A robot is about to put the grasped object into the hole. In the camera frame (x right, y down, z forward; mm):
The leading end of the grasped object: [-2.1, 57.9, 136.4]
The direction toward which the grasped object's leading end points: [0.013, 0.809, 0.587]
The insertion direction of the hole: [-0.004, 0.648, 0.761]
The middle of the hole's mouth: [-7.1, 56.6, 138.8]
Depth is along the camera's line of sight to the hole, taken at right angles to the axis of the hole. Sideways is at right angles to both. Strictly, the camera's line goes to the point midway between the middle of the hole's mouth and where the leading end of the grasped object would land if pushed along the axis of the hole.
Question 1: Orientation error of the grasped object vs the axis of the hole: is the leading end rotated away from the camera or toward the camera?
Toward
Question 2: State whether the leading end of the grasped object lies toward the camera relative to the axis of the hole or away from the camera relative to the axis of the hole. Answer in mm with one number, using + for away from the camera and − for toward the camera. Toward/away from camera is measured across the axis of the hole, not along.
-2.9
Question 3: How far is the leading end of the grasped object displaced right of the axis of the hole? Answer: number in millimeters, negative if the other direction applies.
4.8
